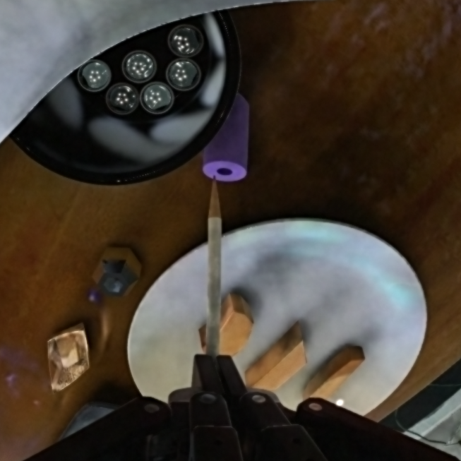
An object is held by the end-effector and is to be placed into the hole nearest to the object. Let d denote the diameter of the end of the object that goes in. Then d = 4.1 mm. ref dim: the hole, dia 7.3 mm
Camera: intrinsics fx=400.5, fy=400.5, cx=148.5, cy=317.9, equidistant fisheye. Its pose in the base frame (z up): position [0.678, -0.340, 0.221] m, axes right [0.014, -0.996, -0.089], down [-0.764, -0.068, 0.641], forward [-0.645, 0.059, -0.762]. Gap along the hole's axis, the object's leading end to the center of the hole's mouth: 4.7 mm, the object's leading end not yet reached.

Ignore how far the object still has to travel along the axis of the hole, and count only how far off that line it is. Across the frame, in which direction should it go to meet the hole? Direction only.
right

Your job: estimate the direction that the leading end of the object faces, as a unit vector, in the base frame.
[0.73, 0.04, -0.68]

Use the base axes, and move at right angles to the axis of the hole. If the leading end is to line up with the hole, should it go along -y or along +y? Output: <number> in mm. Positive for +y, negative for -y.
-5

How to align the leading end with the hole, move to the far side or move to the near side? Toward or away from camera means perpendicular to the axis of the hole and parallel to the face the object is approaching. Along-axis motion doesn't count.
far side

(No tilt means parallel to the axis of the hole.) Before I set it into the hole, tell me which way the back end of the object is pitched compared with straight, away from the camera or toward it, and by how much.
Away from the camera by 3°

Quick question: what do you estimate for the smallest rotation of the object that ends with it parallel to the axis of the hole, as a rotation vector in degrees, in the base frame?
[-3, 3, -3]

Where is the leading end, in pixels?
(214, 175)

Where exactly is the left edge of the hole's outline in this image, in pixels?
(216, 171)

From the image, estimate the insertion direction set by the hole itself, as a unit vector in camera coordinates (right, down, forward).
[0.12, -0.99, 0.09]

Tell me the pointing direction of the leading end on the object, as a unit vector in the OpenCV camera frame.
[0.04, -1.00, 0.05]

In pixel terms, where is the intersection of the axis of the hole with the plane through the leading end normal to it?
(224, 180)

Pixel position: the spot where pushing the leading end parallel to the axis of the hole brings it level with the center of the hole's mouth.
(215, 166)

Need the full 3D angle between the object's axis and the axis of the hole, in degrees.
6 degrees
